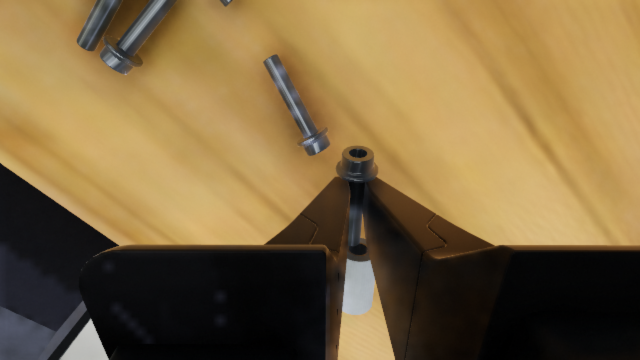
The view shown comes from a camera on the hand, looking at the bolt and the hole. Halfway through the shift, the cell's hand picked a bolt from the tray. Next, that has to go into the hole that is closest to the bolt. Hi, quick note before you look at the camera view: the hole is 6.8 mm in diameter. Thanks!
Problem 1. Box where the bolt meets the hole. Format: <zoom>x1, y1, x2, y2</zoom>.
<zoom>270, 150, 410, 290</zoom>
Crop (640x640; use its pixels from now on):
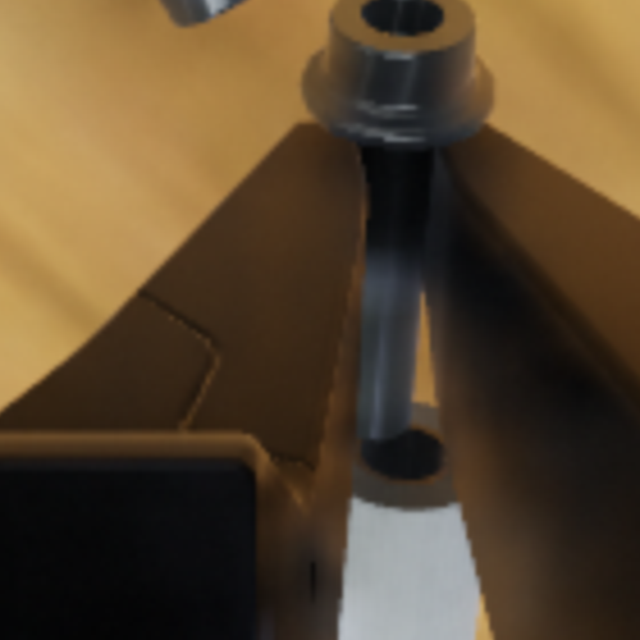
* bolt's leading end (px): (374, 416)
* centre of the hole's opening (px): (403, 452)
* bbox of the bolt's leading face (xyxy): [337, 390, 412, 444]
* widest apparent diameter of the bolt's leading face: 75 px
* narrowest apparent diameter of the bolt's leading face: 53 px
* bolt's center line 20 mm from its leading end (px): (388, 214)
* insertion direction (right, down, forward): [-0.02, 0.90, 0.43]
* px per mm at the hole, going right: 12.8
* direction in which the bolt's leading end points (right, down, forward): [0.00, 0.82, 0.58]
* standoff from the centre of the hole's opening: 3.1 mm
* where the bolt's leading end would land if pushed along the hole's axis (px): (372, 448)
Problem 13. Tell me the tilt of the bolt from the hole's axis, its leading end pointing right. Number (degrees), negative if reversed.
0
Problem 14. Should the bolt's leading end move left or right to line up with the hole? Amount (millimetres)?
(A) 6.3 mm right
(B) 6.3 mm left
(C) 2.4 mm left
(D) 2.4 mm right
D
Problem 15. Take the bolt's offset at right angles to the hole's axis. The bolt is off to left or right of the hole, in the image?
Left
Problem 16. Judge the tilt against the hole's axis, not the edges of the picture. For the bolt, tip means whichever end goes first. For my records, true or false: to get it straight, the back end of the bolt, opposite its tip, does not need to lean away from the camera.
False
